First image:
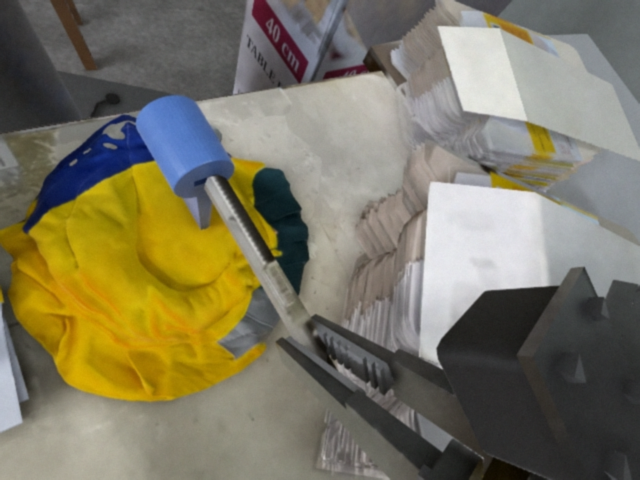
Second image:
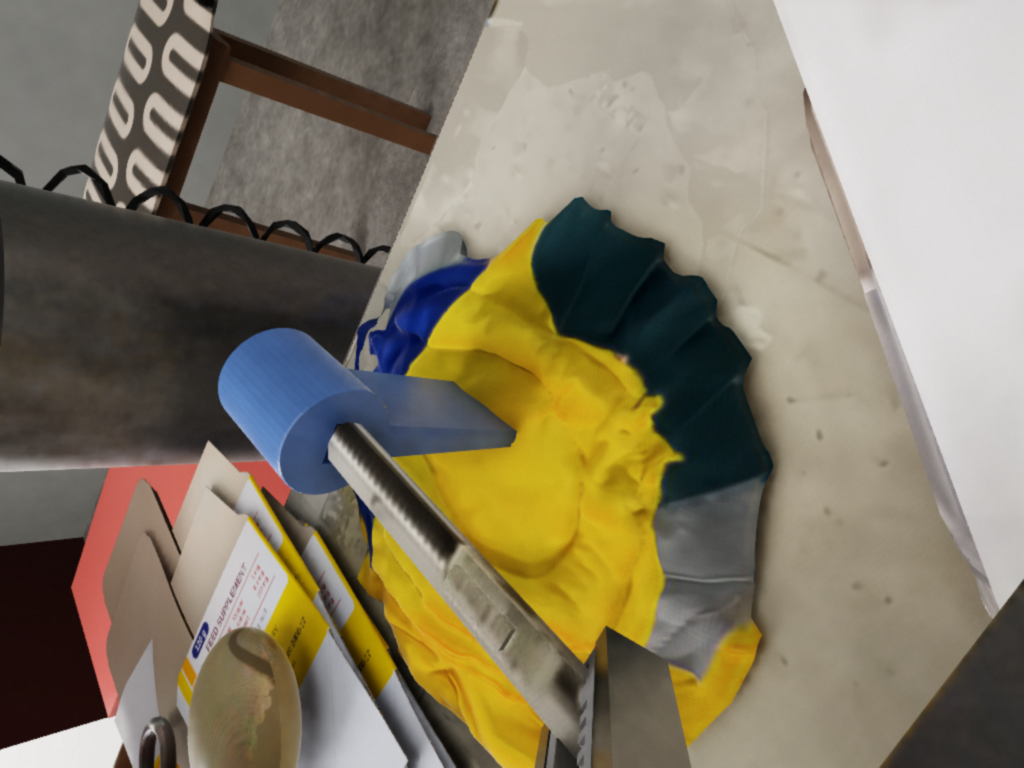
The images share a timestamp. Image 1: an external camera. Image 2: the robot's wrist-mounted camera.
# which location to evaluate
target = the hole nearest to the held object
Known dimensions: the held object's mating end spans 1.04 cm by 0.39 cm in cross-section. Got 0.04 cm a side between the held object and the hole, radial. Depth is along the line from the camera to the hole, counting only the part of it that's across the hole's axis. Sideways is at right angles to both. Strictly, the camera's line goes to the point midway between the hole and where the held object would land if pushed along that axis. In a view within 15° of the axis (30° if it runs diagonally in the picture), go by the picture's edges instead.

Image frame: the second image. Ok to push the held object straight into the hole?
Not yet. Tilt the held object's tail end 2 degrees right, pivoting on its leading end. Roll it 8 degrees counterclockwise, as seen from its tail end. Shift the held object 2 mm left and 2 mm away from the camera. Then guide it straight in.

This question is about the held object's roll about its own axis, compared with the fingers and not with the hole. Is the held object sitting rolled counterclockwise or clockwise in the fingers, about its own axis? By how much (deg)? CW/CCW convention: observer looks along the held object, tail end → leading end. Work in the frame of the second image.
2 degrees clockwise
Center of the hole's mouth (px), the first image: [205, 180]
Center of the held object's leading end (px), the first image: [212, 178]
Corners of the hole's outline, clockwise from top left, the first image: [194, 181], [217, 173], [216, 178], [194, 186]
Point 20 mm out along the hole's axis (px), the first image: [227, 216]
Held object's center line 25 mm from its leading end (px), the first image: [239, 222]
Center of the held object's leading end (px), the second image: [339, 435]
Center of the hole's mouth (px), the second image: [337, 444]
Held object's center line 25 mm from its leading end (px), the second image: [392, 496]
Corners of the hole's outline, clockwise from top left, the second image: [336, 424], [353, 424], [338, 463], [322, 463]
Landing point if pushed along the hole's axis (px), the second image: [337, 433]
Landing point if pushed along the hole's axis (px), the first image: [211, 177]

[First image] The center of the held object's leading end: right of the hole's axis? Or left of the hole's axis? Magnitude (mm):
3 mm right

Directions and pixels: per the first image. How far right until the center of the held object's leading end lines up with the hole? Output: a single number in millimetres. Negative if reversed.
-3
